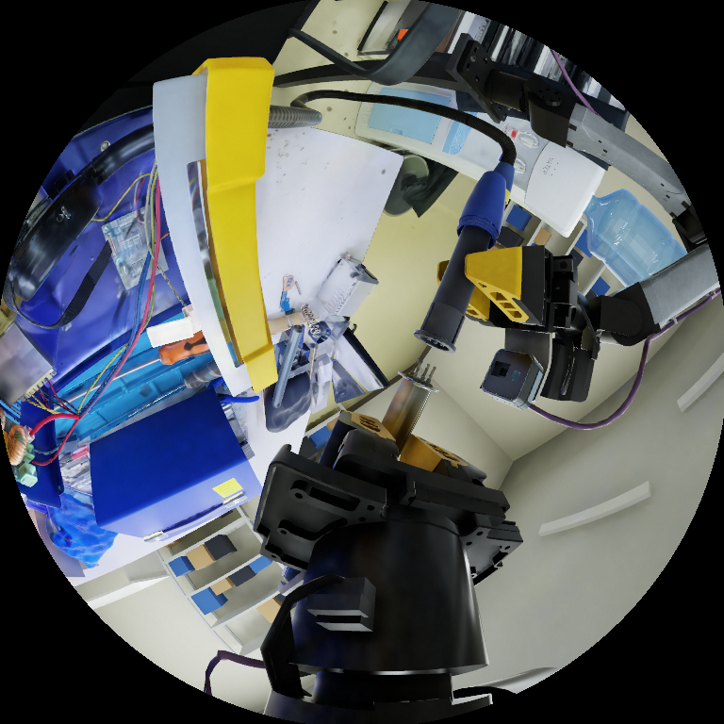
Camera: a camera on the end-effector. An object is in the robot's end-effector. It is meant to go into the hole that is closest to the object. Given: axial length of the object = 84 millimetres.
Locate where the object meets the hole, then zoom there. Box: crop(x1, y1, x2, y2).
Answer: crop(360, 330, 480, 450)
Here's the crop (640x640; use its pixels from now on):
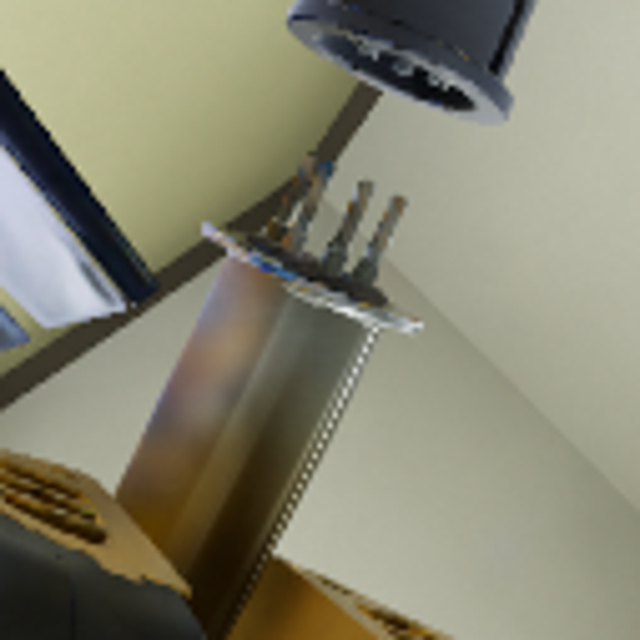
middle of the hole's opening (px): [395, 73]
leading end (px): [359, 175]
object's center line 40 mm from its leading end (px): [216, 477]
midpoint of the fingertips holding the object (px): [154, 565]
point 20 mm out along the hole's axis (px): [328, 221]
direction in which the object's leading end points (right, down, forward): [0.41, -0.91, -0.09]
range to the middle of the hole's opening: 16.7 cm
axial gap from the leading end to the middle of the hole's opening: 13.8 mm
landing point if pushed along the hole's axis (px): [406, 70]
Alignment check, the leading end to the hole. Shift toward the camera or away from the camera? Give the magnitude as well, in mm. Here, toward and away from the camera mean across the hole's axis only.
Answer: Hard to tell from this view: probably between 5.0 mm toward and 10.0 mm away. I'd look again from closer, or from another side.
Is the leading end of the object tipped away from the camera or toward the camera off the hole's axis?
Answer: toward
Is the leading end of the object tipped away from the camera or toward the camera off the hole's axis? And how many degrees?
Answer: toward, 5 degrees
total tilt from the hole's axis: 5 degrees
